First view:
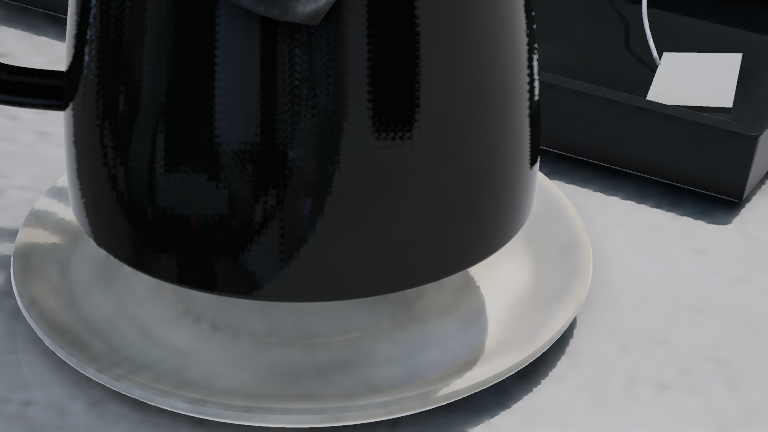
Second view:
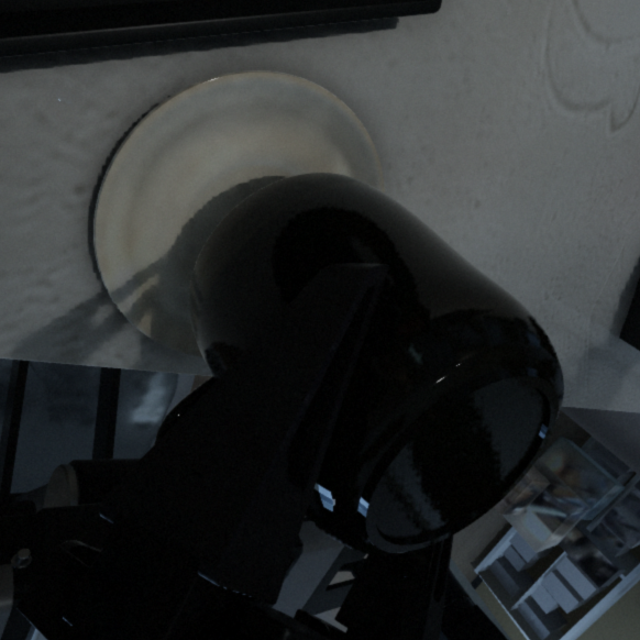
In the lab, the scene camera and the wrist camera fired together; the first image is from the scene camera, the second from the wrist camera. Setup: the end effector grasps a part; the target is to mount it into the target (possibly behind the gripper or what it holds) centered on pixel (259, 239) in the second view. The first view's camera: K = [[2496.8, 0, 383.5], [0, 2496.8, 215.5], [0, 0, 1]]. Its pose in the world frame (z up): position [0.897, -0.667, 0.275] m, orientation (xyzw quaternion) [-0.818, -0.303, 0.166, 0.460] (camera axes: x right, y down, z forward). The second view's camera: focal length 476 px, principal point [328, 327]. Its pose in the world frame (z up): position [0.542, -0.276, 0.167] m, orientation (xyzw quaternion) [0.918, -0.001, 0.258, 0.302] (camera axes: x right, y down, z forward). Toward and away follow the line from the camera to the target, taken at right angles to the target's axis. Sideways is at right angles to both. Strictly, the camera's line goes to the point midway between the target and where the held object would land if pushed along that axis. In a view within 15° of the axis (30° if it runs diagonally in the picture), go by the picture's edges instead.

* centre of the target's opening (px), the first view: [302, 245]
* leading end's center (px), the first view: [303, 189]
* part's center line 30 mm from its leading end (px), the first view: [302, 45]
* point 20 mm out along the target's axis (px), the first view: [301, 158]
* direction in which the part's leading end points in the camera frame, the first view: [-0.01, 0.88, 0.47]
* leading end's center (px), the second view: [306, 289]
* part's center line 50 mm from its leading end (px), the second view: [374, 366]
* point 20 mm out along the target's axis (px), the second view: [280, 262]
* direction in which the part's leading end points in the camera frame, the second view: [-0.45, -0.52, 0.73]
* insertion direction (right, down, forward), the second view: [-0.47, -0.55, 0.68]
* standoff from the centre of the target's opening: 22.2 mm
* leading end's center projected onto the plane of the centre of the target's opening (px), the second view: [282, 262]
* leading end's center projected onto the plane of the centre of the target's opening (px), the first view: [304, 287]
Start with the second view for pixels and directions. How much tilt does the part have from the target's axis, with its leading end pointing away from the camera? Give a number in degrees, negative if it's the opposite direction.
3.4
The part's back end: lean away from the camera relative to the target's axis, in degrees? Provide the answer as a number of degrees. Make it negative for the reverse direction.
-3.4
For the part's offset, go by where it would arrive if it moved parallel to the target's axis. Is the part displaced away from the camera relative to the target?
Yes
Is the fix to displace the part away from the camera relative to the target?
No
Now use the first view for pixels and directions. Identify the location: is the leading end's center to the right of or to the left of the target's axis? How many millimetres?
right, 0.3 mm
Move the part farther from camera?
Yes
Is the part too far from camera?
No
